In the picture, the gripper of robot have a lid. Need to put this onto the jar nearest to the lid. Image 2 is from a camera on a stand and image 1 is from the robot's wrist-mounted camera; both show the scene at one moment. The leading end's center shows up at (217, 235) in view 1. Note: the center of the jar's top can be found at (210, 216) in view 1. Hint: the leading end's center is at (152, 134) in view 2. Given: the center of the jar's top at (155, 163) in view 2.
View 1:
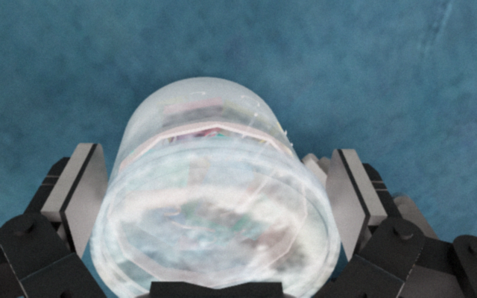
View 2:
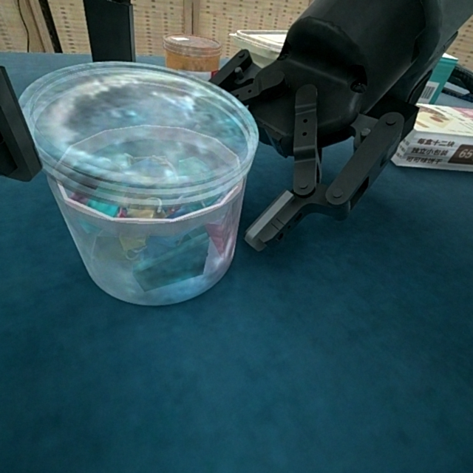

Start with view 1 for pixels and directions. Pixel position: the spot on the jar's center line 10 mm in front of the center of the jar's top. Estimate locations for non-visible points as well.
(212, 229)
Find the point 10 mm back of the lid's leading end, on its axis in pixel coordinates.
(216, 253)
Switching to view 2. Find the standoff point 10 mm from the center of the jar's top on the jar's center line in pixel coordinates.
(153, 145)
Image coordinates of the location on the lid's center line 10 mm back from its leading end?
(152, 115)
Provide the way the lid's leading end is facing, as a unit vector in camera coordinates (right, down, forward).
[-0.22, 0.61, 0.76]
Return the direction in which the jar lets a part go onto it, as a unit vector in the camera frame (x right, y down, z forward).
[-0.12, 0.70, 0.70]
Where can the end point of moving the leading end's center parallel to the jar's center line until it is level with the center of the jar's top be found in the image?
(155, 161)
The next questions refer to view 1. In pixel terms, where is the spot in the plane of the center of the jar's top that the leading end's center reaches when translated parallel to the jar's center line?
(214, 214)
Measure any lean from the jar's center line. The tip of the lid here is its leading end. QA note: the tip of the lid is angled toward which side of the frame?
Right
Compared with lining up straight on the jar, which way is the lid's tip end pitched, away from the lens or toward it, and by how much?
Toward the lens, 6°
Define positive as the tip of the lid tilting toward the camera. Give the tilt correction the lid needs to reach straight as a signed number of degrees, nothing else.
-6
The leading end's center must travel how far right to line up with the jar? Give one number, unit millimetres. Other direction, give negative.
-1.8
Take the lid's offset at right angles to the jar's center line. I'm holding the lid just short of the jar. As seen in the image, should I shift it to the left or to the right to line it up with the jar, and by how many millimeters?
To the left, 1.8 mm
